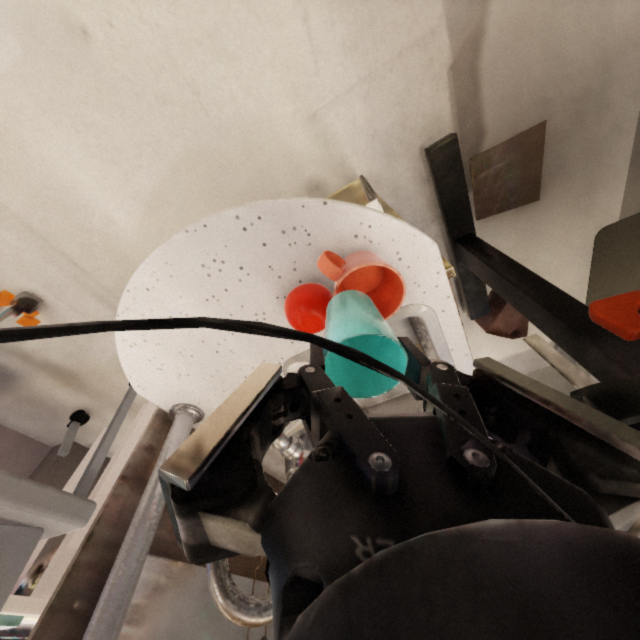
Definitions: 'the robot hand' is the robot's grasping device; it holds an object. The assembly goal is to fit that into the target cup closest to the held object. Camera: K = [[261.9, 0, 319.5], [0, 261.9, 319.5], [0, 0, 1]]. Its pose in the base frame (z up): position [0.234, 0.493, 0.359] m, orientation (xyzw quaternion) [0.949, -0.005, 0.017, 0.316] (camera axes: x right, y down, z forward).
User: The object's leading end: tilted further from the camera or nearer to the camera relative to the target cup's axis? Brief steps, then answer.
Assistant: Leading end at [350, 310]
50 mm back along its center line: [360, 351]
If it were straight, that would be at [360, 357]
The difference has a component of 4.9 px nearer to the camera
At about 1.16 px/mm, that's 4.9 / 1.16 = 4.2 mm
Its back end leans asin(4.2 / 50) = 5° that way, so its leading end points further from the camera
=> further
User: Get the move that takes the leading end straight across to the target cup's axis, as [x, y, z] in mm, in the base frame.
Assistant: [16.5, 5.2, 0.0]
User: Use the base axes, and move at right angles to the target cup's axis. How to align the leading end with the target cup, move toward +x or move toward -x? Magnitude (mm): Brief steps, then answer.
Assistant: Move to the right ≈ 17.3 mm, along [0.95, 0.32, 0.00]
Move further from the camera ≈ 0.2 mm, along [0.32, -0.95, 0.00]
x: 17.3 × 0.95 + 0.2 × 0.32 = 16.5 mm
=> 16.5 mm +x
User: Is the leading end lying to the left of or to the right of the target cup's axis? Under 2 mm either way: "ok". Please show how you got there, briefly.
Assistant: Leading end at [350, 310], target cup at [369, 297]
Gap along the axis ≈ 11.1 mm
Pushed straight in, it lands at [348, 303]
Its miss has a component of 21.9 px to the left
Scale that way ≈ 1.26 px/mm
Offset = 21.9 / 1.26 = 17.4 mm
=> left
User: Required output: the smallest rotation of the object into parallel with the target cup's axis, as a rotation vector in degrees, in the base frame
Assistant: [5, 1, 0]
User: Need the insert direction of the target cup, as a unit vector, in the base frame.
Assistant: [0.00, 0.00, -1.00]
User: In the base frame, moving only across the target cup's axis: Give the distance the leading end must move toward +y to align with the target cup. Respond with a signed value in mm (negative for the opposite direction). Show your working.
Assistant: Move to the right ≈ 17.3 mm, along [0.95, 0.32, 0.00]
Move further from the camera ≈ 0.2 mm, along [0.32, -0.95, 0.00]
y: 17.3 × 0.32 + 0.2 × -0.95 = 5.3 mm
=> 5.3
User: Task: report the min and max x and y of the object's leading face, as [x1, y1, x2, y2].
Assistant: [326, 289, 374, 330]
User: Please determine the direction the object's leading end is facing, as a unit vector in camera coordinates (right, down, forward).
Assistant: [-0.02, -0.53, 0.85]
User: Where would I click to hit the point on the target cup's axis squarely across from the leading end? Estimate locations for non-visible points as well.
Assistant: [372, 304]
